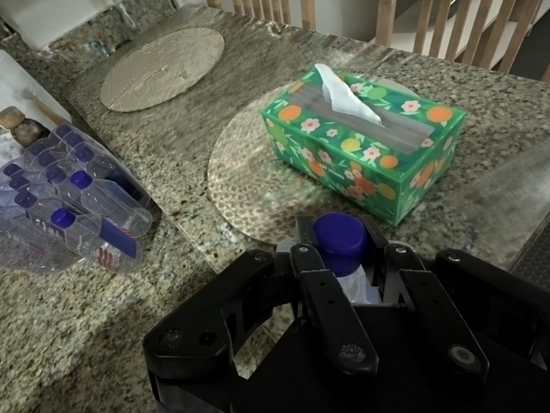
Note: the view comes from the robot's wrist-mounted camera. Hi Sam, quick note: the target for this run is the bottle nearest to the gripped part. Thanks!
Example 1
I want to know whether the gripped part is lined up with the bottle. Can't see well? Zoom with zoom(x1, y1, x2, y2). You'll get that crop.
zoom(270, 200, 400, 330)
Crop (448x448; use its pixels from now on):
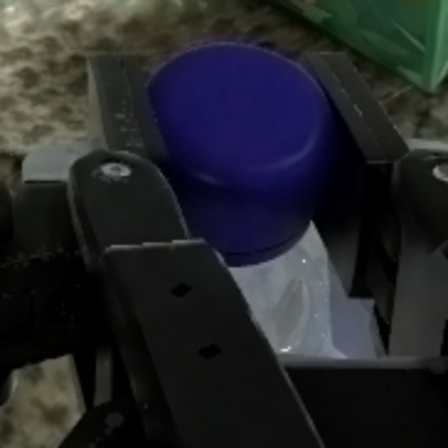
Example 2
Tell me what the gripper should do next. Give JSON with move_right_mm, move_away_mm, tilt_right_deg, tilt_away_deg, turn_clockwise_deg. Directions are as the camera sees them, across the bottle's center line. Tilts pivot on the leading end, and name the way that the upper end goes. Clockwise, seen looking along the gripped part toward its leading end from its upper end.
{"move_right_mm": -1.9, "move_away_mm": -4.8, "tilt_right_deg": -15, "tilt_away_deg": -8, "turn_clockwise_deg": 0}
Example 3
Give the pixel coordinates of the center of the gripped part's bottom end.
(221, 187)
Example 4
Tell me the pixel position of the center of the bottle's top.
(230, 269)
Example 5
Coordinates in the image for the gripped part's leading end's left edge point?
(131, 194)
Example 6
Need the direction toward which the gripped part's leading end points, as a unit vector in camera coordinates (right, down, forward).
[0.02, 0.70, 0.72]
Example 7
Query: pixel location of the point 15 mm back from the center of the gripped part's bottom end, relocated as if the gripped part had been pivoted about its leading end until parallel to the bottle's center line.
(210, 144)
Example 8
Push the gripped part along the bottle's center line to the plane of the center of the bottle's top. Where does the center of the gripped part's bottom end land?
(234, 241)
